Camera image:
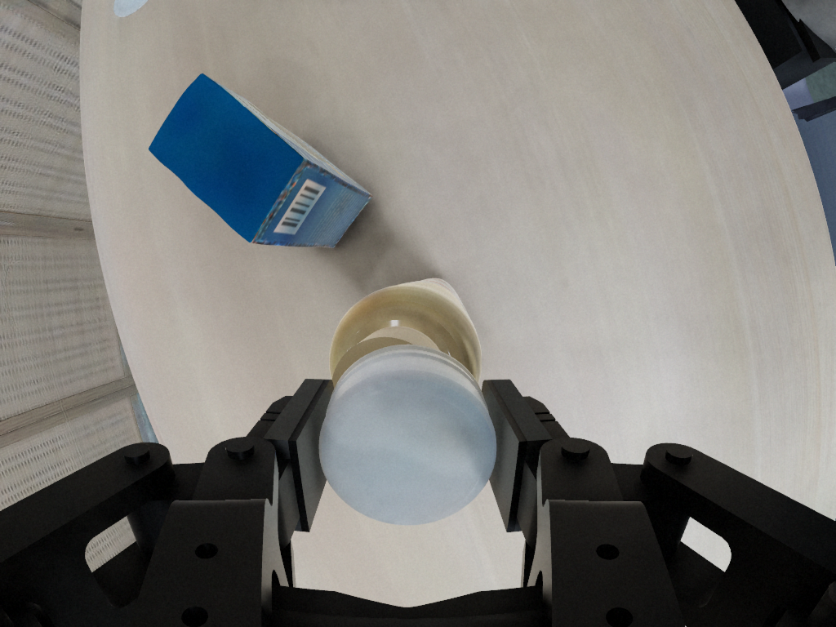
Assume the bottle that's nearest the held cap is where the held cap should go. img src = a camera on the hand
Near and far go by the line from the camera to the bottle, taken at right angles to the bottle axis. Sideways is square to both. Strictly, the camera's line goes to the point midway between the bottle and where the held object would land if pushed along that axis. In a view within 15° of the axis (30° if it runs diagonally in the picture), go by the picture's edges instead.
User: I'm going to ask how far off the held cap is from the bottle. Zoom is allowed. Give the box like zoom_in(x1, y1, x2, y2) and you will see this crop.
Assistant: zoom_in(310, 300, 580, 570)
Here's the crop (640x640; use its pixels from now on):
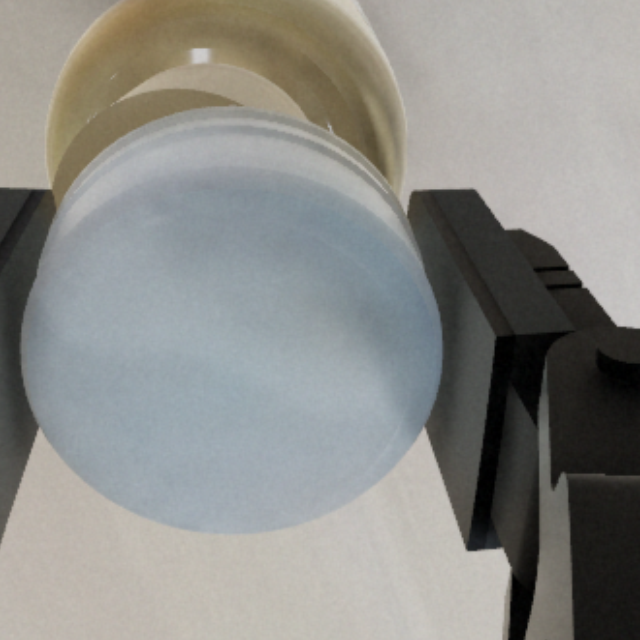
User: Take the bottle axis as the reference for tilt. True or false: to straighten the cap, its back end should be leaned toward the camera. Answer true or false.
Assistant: true
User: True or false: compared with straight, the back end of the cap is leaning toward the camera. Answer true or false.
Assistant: false
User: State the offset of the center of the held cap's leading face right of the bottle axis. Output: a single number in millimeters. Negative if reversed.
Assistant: 8.4
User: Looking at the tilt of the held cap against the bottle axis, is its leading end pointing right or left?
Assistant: Left
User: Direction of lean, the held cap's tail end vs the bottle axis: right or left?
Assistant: Right
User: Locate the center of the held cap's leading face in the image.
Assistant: (230, 285)
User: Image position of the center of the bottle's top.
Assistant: (180, 223)
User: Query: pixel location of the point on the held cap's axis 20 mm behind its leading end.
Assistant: (231, 378)
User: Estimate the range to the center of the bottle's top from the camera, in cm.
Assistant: 12.6 cm
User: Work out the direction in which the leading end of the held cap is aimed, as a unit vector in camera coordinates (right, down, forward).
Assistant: [-0.03, -0.19, 0.98]
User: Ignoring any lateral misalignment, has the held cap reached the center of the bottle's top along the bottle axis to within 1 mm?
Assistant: No
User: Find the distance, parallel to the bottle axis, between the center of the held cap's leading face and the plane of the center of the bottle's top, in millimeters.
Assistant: 18.5 mm
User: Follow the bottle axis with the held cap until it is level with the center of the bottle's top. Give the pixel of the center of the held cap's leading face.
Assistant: (247, 235)
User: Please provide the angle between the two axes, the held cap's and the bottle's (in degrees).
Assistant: 8.8°
